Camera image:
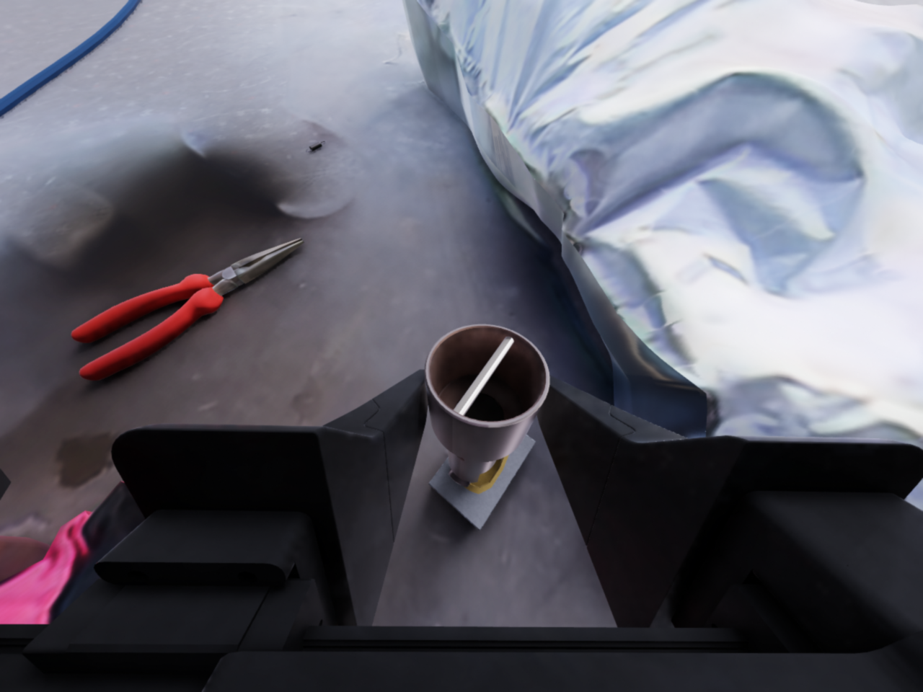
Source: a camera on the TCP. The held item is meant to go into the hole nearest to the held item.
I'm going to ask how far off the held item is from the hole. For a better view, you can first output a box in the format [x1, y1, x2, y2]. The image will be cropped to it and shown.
[320, 350, 630, 660]
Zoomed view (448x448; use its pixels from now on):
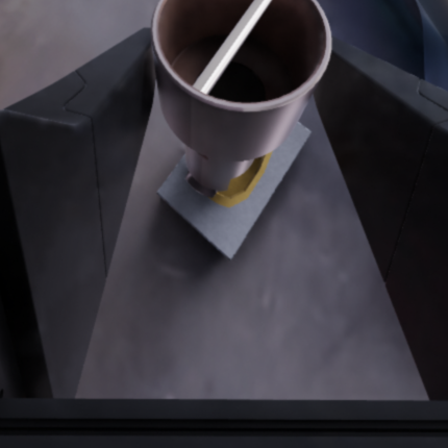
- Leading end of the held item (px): (218, 155)
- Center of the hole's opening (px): (236, 153)
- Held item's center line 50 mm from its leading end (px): (227, 104)
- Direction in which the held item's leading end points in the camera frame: [-0.03, 0.65, 0.76]
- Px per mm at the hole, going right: 2.3
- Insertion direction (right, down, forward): [0.02, 0.42, 0.91]
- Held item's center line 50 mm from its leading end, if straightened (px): (220, 149)
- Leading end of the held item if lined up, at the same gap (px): (236, 153)
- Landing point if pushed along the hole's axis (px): (218, 155)
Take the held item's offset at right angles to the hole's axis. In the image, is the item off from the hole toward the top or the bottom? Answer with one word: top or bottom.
bottom
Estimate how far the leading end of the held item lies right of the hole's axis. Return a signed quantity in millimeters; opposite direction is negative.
-7.7
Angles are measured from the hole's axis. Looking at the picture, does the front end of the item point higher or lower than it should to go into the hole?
lower
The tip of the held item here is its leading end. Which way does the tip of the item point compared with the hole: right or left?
Left
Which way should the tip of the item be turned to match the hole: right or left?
Right
